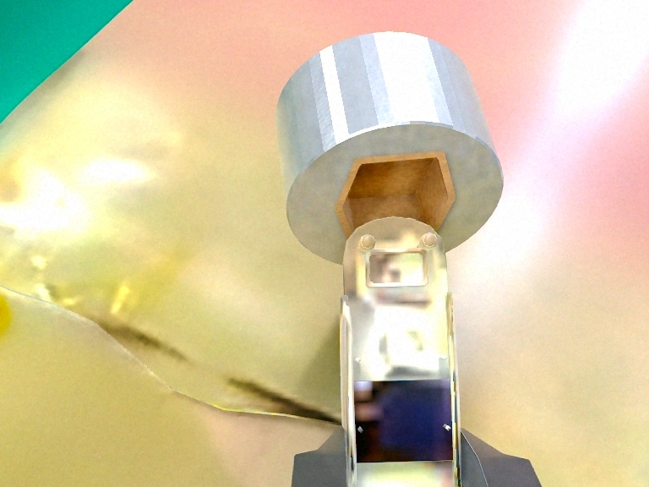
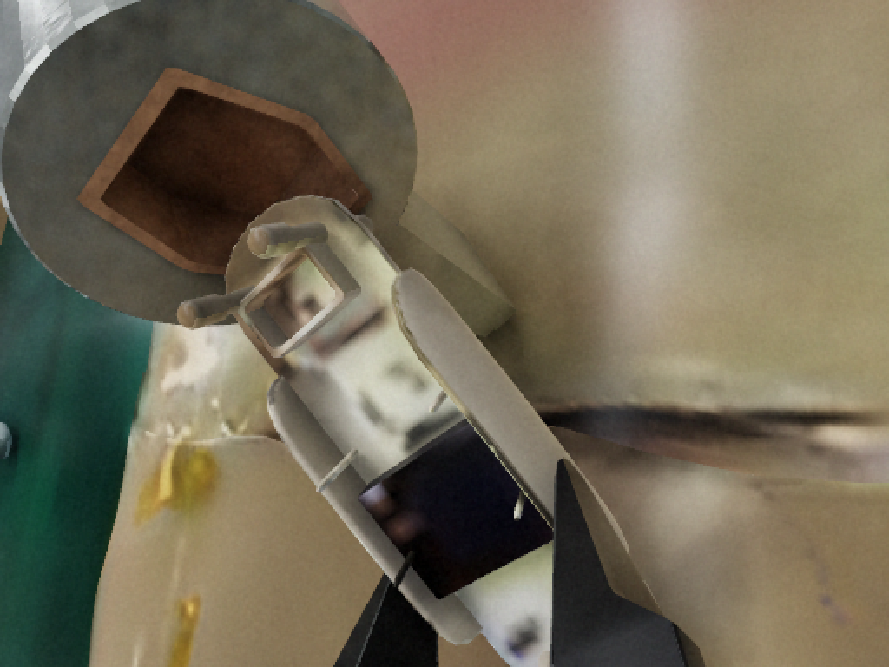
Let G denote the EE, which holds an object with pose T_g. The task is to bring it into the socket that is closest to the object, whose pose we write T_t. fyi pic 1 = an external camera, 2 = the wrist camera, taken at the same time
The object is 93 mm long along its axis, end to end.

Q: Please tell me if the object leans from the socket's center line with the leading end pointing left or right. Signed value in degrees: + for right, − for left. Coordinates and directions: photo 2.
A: -16
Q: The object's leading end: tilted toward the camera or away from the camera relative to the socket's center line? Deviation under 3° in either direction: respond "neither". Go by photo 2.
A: toward
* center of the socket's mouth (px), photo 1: (395, 203)
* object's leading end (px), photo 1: (392, 216)
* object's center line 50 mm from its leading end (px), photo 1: (399, 401)
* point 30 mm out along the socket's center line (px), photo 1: (415, 290)
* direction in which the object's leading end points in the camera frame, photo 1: [-0.03, -0.99, 0.12]
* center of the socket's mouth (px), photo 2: (244, 198)
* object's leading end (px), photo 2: (253, 221)
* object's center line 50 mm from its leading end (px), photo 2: (449, 469)
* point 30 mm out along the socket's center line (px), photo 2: (303, 340)
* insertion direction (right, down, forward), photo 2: [-0.44, -0.74, 0.51]
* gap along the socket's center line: 3.5 mm
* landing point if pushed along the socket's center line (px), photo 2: (248, 208)
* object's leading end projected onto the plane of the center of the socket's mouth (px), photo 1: (390, 207)
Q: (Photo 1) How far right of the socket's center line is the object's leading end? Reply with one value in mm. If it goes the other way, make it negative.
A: -1.5
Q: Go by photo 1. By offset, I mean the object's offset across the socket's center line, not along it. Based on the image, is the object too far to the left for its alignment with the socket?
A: Yes
